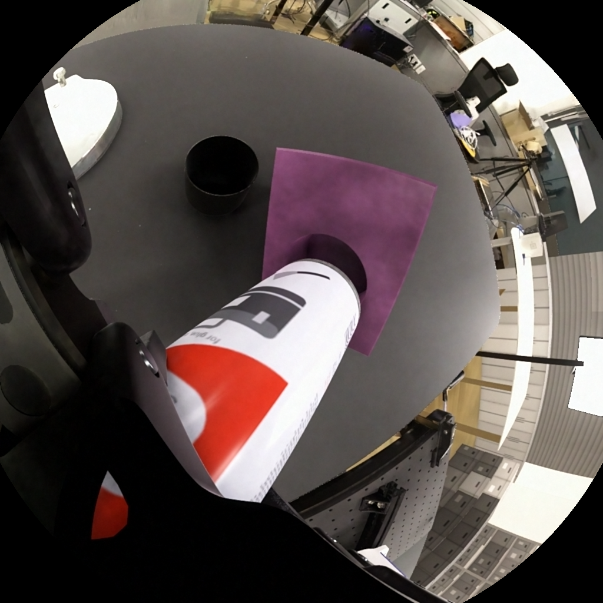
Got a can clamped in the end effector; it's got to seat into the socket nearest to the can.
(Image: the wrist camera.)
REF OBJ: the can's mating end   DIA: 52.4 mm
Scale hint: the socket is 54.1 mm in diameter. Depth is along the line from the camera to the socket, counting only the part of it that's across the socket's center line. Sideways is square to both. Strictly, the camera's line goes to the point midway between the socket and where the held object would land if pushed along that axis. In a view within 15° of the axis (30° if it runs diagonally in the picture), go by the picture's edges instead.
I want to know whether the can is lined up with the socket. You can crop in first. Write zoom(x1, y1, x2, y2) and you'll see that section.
zoom(170, 180, 500, 510)
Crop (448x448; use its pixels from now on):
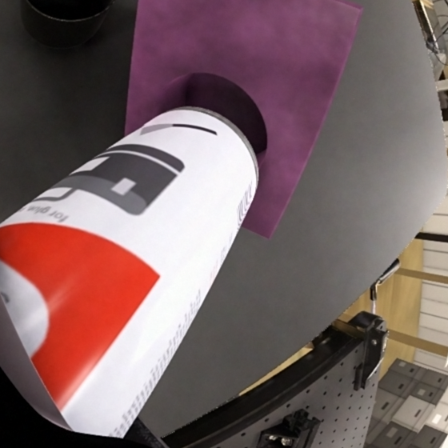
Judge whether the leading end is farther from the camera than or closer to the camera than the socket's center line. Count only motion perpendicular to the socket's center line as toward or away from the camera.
farther
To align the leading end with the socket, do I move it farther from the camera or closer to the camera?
closer
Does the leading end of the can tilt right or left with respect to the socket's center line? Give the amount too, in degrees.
left, 1.0°
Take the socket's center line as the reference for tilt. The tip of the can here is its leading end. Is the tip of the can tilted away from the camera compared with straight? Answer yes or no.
yes
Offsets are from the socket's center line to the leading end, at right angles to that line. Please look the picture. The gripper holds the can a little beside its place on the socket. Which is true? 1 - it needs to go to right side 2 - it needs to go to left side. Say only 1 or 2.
2
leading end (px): (196, 167)
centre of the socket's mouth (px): (205, 134)
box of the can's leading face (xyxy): [141, 106, 258, 220]
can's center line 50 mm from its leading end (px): (131, 241)
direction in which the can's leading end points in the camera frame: [0.42, -0.43, 0.80]
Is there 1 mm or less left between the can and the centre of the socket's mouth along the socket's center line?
no
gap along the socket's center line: 12.0 mm
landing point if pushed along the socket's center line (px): (207, 155)
